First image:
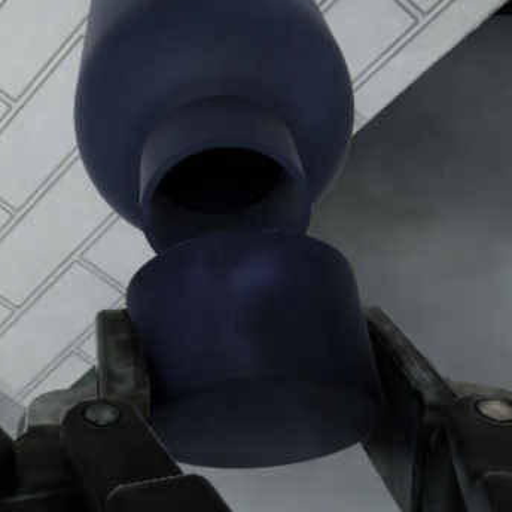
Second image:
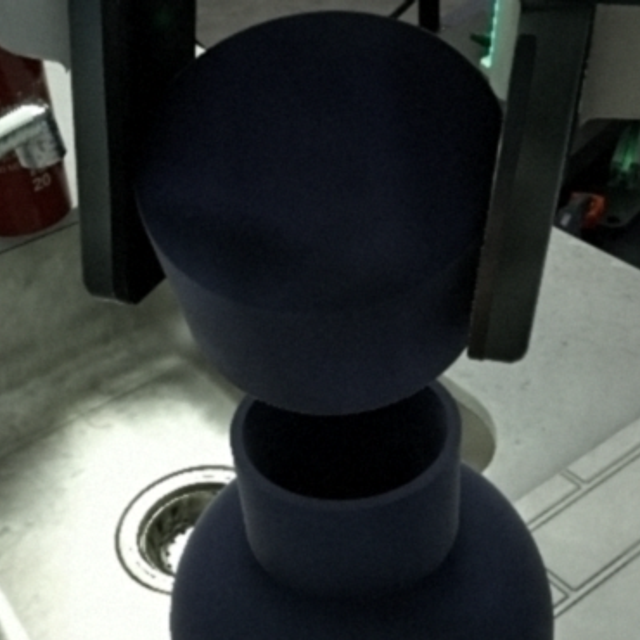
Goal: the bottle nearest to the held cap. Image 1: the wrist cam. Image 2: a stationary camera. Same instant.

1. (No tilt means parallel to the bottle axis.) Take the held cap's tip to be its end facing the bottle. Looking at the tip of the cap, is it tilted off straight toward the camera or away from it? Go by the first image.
Toward
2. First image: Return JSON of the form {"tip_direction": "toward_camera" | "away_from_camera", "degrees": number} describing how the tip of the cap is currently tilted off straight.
{"tip_direction": "toward_camera", "degrees": 24}
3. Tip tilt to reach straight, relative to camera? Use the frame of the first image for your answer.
24° away from the camera.
